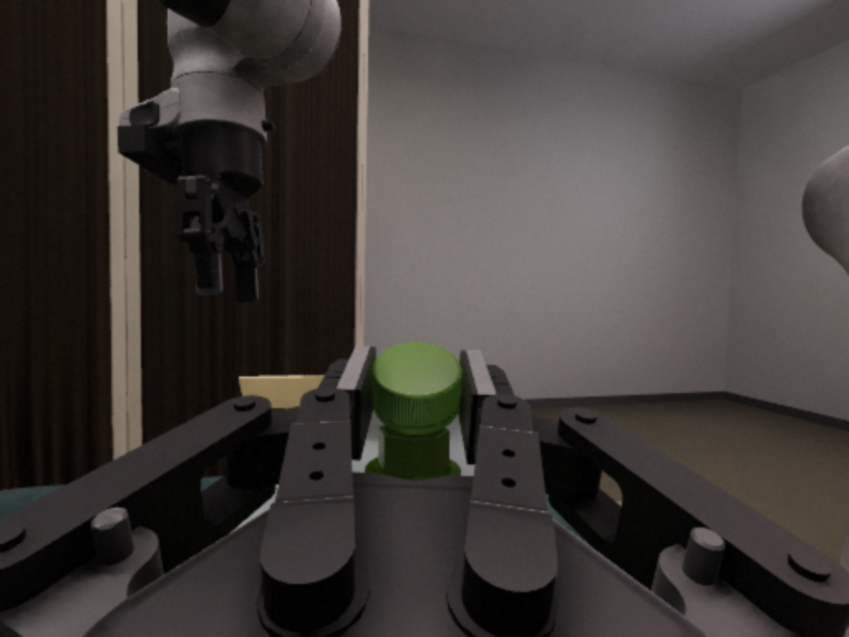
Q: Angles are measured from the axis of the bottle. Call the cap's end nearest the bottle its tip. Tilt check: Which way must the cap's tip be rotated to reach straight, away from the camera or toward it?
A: The tip must be rotated 31° toward the camera.
